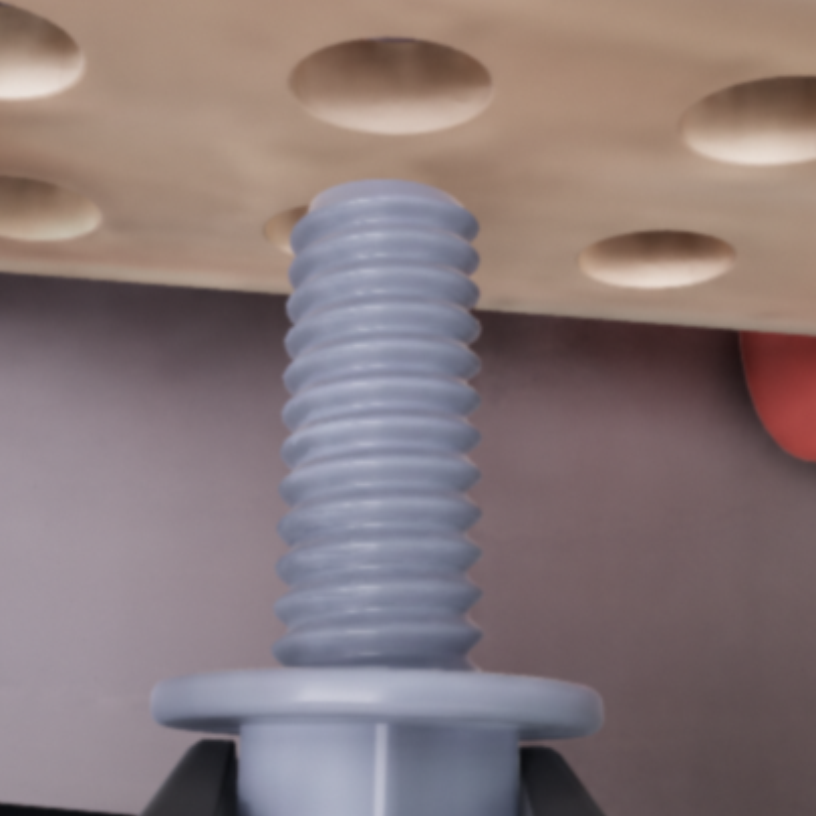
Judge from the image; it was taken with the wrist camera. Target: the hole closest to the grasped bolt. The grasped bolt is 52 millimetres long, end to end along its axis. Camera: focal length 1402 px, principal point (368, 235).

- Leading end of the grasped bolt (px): (390, 209)
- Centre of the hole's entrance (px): (391, 88)
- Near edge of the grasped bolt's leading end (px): (391, 173)
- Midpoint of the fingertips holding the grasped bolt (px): (373, 806)
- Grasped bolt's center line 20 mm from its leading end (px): (386, 442)
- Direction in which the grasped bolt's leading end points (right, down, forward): [0.02, -0.92, 0.38]
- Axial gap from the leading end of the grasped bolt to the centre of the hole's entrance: 10.7 mm
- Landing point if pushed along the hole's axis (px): (394, 97)
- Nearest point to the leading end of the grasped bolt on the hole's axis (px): (387, 201)
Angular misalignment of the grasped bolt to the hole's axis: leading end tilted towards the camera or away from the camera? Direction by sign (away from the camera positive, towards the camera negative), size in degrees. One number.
0
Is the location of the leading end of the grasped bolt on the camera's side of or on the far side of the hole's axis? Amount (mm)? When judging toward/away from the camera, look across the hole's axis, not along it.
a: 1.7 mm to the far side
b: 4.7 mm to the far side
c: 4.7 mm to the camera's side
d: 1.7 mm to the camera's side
a
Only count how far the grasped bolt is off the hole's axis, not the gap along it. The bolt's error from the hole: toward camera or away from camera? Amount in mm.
Away from camera, 1.7 mm.
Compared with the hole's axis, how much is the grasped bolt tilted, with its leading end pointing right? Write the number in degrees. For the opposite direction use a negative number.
-1
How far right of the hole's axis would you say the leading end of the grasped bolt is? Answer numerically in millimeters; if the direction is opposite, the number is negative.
0.3
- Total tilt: 1 degree
